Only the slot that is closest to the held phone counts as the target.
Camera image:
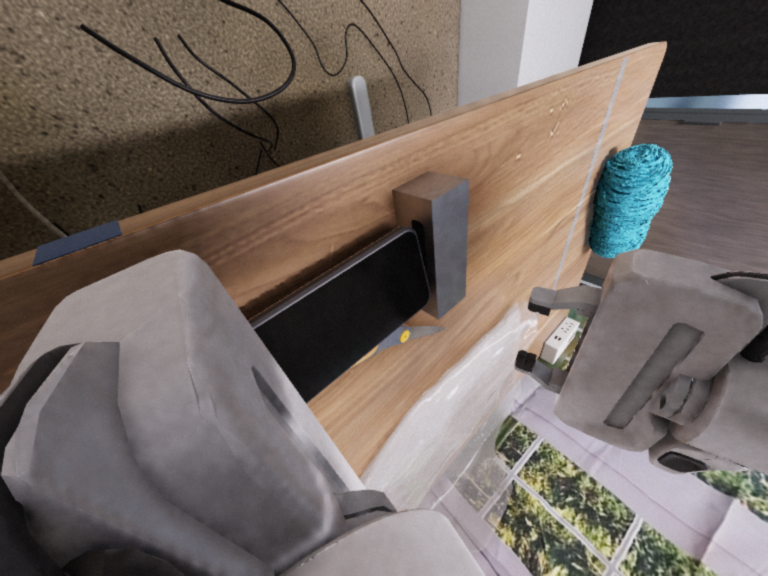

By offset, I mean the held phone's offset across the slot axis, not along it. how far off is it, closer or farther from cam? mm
closer, 3.3 mm
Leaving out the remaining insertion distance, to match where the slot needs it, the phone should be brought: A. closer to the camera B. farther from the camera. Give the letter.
B
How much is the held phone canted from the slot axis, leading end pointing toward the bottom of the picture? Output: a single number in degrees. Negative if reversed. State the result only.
-0.3
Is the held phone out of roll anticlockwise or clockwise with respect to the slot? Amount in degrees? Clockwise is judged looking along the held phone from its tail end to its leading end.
anticlockwise, 9.0°
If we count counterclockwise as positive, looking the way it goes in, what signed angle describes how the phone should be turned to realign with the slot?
-9.0°
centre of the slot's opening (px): (421, 263)
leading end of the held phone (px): (421, 263)
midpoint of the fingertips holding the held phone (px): (263, 373)
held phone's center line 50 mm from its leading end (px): (375, 296)
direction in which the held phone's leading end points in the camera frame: [0.74, -0.53, 0.42]
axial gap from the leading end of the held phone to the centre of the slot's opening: 1.9 mm
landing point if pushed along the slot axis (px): (423, 262)
